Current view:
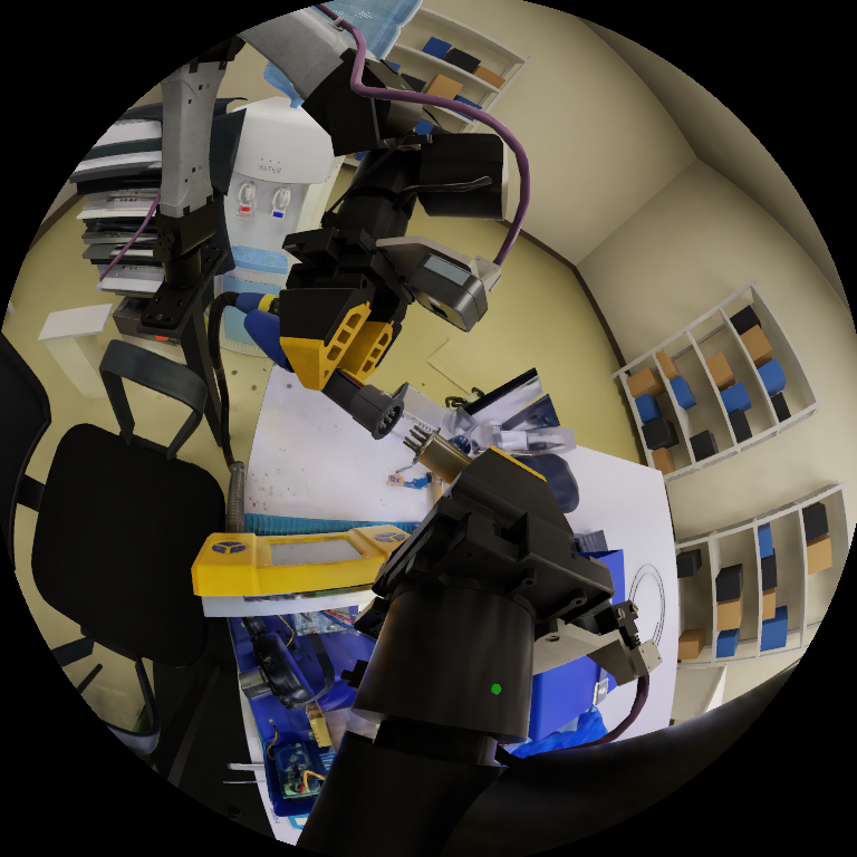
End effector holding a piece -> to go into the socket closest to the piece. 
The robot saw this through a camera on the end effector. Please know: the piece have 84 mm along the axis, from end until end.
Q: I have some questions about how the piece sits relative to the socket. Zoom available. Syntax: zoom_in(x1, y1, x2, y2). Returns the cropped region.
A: zoom_in(370, 360, 490, 480)
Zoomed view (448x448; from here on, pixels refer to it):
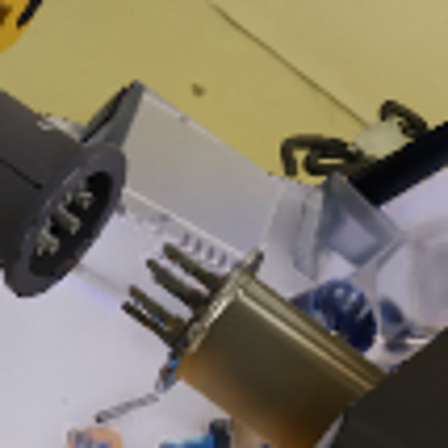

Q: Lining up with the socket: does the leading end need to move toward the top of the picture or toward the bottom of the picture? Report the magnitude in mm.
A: Down, 0.5 mm

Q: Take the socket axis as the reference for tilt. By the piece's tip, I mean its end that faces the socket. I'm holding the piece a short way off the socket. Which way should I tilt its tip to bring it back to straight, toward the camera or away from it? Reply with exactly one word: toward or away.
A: away

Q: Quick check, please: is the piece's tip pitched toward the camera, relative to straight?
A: Yes

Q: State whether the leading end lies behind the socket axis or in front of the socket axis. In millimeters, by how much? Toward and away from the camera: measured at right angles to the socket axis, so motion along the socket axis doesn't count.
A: Behind, 1.9 mm
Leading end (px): (145, 274)
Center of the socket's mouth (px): (72, 225)
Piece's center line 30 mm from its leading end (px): (292, 382)
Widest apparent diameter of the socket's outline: 127 px
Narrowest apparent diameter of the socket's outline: 42 px
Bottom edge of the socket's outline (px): (35, 277)
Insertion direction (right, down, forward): [-0.80, -0.56, 0.22]
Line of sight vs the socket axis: 70 degrees
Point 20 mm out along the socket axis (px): (166, 293)
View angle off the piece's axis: 80 degrees
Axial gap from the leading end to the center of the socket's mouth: 14.7 mm
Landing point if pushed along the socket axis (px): (77, 225)
